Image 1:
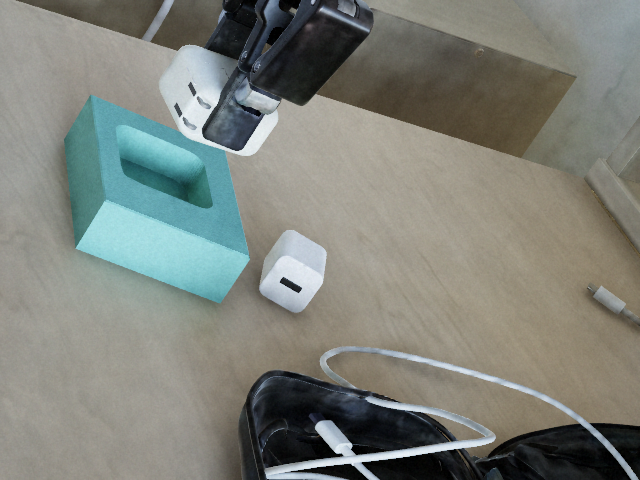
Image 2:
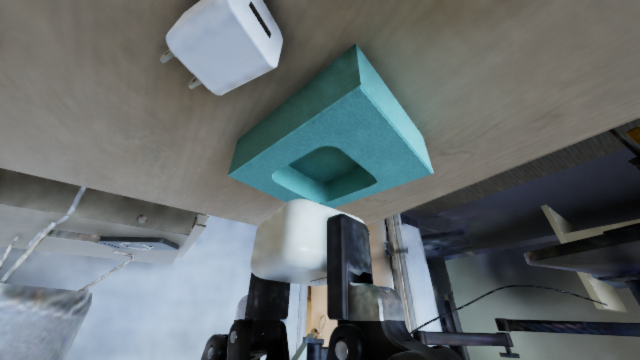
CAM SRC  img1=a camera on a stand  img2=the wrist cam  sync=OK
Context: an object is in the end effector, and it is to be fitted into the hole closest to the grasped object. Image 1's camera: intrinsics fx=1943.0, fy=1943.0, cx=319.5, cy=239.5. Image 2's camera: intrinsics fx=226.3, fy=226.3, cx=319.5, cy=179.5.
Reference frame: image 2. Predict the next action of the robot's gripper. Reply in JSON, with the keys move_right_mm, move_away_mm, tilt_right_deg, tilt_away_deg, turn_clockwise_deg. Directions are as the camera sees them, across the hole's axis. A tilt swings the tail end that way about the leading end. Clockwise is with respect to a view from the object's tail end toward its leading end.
{"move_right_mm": 6.9, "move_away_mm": 2.3, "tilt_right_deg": 1, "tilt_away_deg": 2, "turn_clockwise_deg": 14}
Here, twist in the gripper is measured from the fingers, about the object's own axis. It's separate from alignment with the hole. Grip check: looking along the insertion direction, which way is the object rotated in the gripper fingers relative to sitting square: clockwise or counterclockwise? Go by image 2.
Counterclockwise
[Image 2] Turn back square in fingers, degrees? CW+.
+13.6°
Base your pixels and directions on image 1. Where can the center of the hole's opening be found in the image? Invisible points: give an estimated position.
x=164, y=166
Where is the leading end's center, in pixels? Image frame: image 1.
x=202, y=123
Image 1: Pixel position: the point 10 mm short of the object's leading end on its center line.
x=213, y=107
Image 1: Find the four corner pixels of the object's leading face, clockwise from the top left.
x=155, y=86, x=222, y=108, x=249, y=161, x=180, y=139
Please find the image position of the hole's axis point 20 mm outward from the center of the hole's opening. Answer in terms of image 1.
x=184, y=133
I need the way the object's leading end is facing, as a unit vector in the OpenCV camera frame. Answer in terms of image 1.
[-0.54, 0.73, 0.42]
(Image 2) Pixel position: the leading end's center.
x=310, y=220
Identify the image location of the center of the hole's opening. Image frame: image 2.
x=323, y=179
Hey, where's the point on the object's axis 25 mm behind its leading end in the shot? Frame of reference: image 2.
x=307, y=269
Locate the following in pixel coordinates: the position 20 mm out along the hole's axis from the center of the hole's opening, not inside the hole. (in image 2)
x=323, y=210
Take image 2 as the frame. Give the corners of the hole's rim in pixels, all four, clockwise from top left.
x=265, y=177, x=329, y=140, x=381, y=182, x=319, y=204
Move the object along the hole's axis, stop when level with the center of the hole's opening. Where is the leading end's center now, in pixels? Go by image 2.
x=312, y=177
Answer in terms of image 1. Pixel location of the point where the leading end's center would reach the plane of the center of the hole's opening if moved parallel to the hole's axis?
x=175, y=166
